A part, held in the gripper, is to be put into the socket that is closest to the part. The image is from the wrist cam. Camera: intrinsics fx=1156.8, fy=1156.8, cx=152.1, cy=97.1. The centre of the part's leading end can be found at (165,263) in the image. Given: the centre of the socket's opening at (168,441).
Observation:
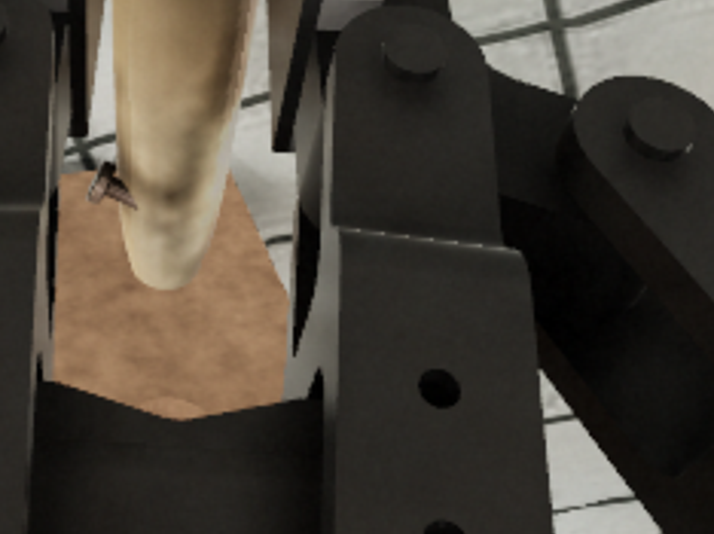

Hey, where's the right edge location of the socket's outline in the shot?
(222,447)
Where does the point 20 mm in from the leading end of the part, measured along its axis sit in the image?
(172,163)
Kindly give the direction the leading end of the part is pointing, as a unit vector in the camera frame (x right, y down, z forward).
[-0.04, 0.77, 0.64]
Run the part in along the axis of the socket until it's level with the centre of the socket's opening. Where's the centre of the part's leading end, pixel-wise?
(152,395)
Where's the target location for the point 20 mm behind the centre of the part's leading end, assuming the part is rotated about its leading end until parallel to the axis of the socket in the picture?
(175,159)
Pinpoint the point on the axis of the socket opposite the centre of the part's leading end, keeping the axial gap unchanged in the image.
(183,309)
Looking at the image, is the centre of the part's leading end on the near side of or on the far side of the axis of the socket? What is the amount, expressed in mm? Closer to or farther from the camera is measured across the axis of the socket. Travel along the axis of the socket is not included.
8.5 mm to the far side
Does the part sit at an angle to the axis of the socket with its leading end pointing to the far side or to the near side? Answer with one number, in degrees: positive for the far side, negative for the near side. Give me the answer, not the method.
2.5
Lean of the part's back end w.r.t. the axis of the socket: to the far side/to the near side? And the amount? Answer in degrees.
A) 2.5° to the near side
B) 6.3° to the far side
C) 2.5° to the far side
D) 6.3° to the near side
A
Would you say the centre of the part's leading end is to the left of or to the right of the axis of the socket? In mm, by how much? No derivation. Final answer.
3.3 mm left
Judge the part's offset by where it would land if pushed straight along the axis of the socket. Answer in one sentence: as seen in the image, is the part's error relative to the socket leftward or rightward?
Its error is leftward.
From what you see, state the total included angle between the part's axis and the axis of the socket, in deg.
2.6
